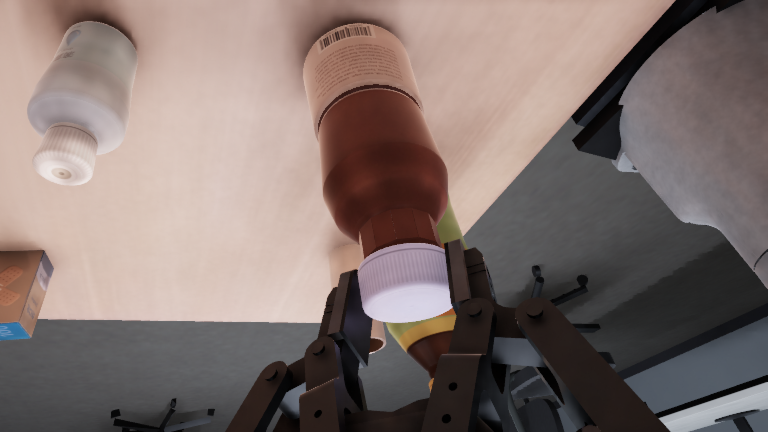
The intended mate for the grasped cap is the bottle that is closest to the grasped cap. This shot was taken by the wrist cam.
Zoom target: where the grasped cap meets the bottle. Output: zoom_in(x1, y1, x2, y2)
zoom_in(280, 200, 450, 370)
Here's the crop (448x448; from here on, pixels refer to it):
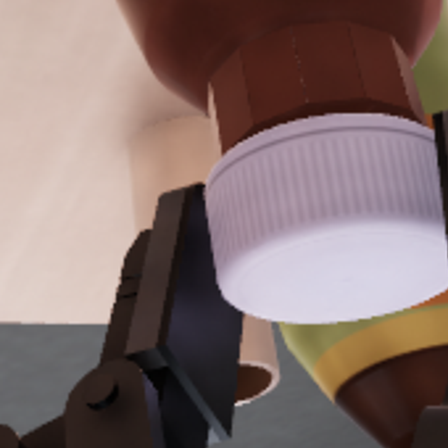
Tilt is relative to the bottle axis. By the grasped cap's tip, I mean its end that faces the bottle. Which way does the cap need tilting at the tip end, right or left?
Left
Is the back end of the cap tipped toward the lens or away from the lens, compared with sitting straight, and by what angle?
Away from the lens, 3°
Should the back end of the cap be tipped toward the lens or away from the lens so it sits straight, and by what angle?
Toward the lens, 3°
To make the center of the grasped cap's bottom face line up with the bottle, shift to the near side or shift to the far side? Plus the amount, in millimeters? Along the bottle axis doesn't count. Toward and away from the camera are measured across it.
near side, 0.2 mm
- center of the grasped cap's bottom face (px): (328, 173)
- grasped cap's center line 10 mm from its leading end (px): (337, 228)
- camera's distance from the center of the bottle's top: 19.1 cm
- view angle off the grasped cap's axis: 63°
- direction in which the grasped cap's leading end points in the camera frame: [-0.11, -0.83, 0.55]
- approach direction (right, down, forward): [-0.16, -0.79, 0.59]
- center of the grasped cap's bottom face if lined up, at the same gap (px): (327, 172)
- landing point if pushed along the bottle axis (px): (326, 160)
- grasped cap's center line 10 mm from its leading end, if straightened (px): (340, 226)
